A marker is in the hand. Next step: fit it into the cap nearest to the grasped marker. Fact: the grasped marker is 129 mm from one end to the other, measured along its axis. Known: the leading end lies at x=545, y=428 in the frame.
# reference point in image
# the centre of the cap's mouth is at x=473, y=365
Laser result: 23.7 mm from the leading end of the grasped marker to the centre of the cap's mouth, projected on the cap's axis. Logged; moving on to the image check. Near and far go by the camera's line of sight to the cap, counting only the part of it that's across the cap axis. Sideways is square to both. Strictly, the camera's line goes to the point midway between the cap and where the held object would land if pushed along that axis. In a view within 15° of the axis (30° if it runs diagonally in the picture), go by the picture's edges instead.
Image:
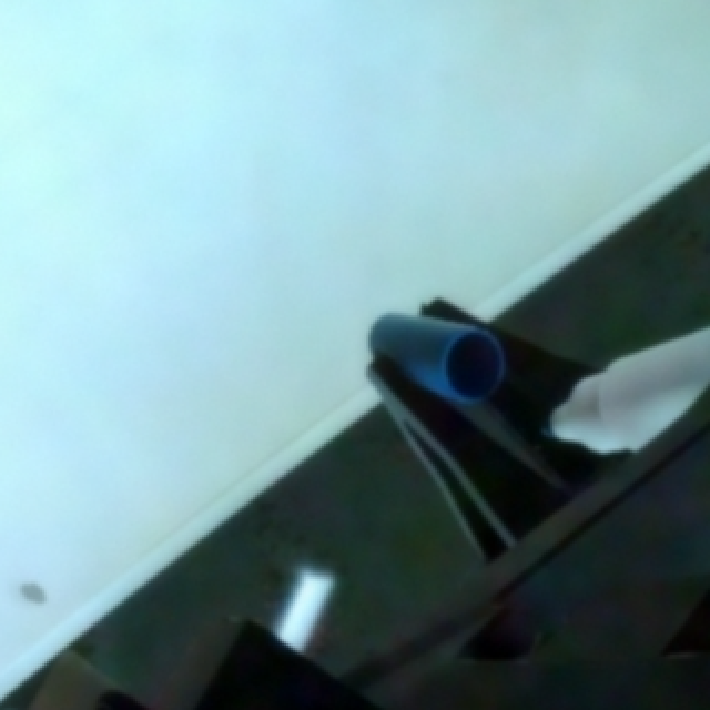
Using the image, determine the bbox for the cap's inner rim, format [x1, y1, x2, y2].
[445, 332, 500, 398]

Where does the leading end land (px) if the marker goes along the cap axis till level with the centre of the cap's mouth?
x=477, y=405

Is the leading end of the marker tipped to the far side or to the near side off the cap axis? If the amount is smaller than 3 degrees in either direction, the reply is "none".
Far side

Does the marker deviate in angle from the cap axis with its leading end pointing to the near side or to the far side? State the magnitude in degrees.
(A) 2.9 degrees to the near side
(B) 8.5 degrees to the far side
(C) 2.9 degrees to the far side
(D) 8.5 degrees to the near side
B

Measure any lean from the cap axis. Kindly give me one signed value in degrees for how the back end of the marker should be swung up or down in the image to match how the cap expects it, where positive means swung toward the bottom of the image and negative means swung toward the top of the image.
+17.2°

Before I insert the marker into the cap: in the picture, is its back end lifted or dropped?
Lifted

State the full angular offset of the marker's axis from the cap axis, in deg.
19.1 degrees
